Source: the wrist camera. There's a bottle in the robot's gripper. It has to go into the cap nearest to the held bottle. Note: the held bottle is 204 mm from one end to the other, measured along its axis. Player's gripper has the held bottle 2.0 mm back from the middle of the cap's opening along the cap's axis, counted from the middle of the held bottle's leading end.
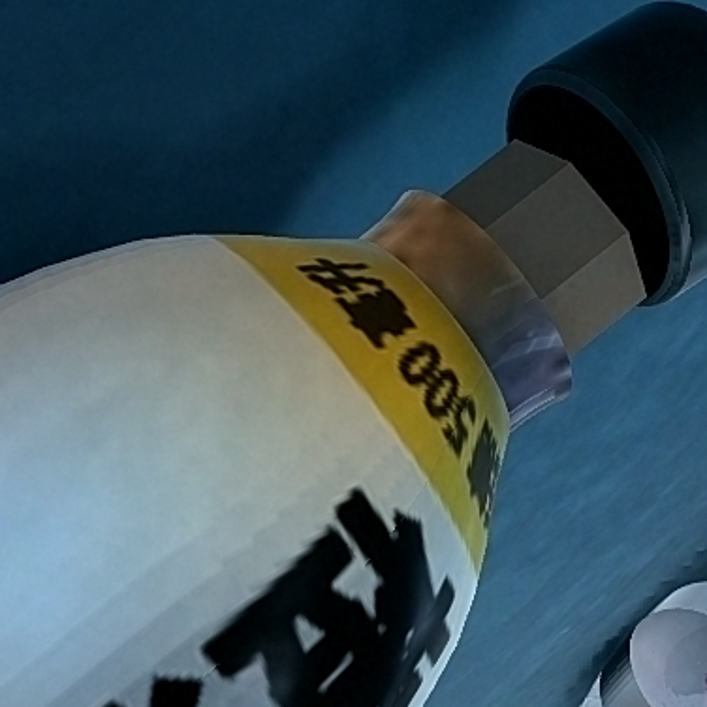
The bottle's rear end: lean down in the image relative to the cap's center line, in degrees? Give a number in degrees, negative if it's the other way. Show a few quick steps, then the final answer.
Leading end at (568, 230)
50 mm back along its center line: (224, 500)
If it were straight, that would be at (200, 462)
The difference has a component of 46.4 px down in the image
At about 9.13 px/mm, that's 46.4 / 9.13 = 5.1 mm
Its rear end leans asin(5.1 / 50) = 6° that way, so its leading end points up in the image
Answer: 6

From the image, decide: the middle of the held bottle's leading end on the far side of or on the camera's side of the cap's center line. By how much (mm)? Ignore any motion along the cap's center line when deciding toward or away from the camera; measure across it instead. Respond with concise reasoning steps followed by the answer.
Leading end at (568, 230), cap at (584, 196)
Gap along the axis ≈ 2.0 mm
Pushed straight in, it lands at (582, 221)
Its miss has a component of 14.3 px away from the camera
Scale that way ≈ 4.4 px/mm
Offset = 14.3 / 4.4 = 3.2 mm
Answer: Far side, 3.2 mm

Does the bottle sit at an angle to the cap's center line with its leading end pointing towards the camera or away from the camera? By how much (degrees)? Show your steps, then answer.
If it were straight, the bottle would be seen about 63° from end-on
It's seen about 67° from end-on
Its rear end leans 67 - 63 = 4° away from the camera, so its leading end points towards the camera
Answer: Towards, 4°
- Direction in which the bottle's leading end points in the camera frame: [0.78, -0.62, 0.08]
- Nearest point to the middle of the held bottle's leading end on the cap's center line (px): (570, 205)
